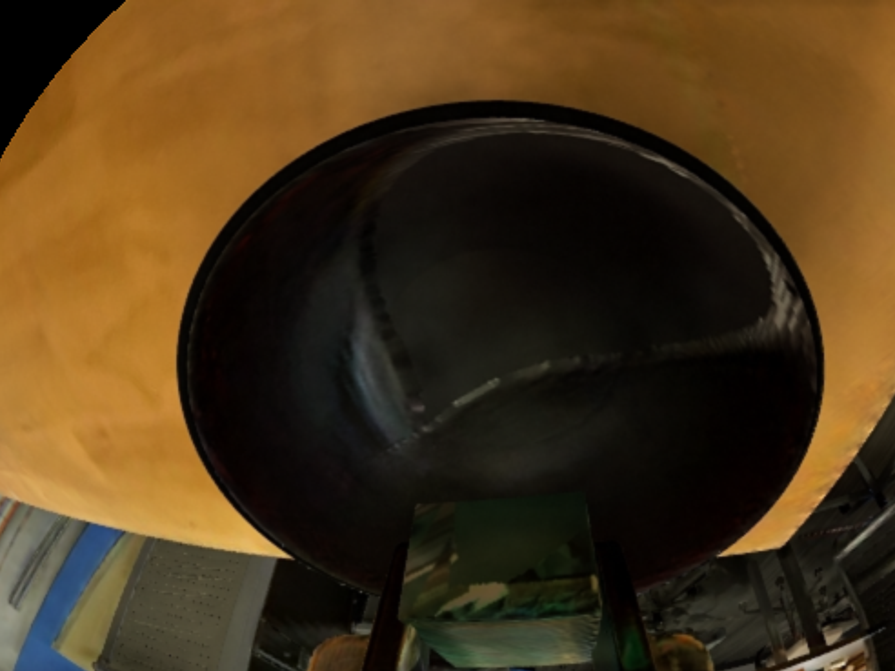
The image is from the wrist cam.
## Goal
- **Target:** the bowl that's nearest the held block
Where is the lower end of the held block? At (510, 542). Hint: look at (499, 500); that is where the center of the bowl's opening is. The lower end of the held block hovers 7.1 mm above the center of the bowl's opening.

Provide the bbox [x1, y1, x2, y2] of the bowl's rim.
[183, 116, 816, 615]
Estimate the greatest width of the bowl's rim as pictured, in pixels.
634 px
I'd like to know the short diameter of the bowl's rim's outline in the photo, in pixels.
495 px
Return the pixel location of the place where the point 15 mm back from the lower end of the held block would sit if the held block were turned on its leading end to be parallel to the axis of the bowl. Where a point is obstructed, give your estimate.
(511, 595)
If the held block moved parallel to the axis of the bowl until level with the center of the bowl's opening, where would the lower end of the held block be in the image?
(510, 519)
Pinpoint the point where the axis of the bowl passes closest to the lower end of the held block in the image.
(499, 524)
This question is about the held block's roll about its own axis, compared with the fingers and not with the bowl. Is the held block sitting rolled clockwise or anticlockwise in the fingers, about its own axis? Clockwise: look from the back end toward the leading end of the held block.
Anticlockwise
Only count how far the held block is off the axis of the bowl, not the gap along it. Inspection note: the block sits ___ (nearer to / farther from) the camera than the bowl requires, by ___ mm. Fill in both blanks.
Farther from, 8.5 mm
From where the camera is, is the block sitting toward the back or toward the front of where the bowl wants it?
back
